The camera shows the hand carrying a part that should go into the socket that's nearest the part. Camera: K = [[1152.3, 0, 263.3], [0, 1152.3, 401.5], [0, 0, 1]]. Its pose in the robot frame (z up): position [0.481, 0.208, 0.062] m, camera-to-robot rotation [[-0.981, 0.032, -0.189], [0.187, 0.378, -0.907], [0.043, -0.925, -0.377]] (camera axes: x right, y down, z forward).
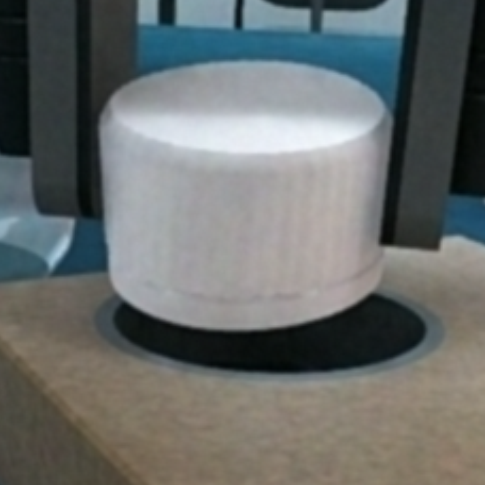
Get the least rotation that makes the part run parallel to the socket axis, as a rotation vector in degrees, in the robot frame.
[11, -3, 0]
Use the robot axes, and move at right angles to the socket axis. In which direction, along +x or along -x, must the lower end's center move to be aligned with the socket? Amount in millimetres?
-x, 3 mm
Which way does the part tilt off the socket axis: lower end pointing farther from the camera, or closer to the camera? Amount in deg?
farther, 11°
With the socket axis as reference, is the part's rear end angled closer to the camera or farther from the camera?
closer
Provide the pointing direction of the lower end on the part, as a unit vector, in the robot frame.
[-0.05, -0.19, -0.98]
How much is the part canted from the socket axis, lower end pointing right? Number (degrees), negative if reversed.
+1
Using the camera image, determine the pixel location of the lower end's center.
(245, 268)
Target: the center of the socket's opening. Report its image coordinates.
(270, 319)
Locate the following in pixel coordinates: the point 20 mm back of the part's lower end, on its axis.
(249, 104)
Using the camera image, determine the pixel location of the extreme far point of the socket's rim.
(270, 276)
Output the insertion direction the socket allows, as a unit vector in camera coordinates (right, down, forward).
[-0.04, 0.93, 0.38]
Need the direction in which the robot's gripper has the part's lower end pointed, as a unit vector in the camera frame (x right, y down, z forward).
[-0.03, 0.83, 0.55]
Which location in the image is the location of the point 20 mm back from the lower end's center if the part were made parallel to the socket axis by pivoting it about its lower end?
(251, 96)
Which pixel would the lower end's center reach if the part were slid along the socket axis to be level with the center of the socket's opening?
(243, 316)
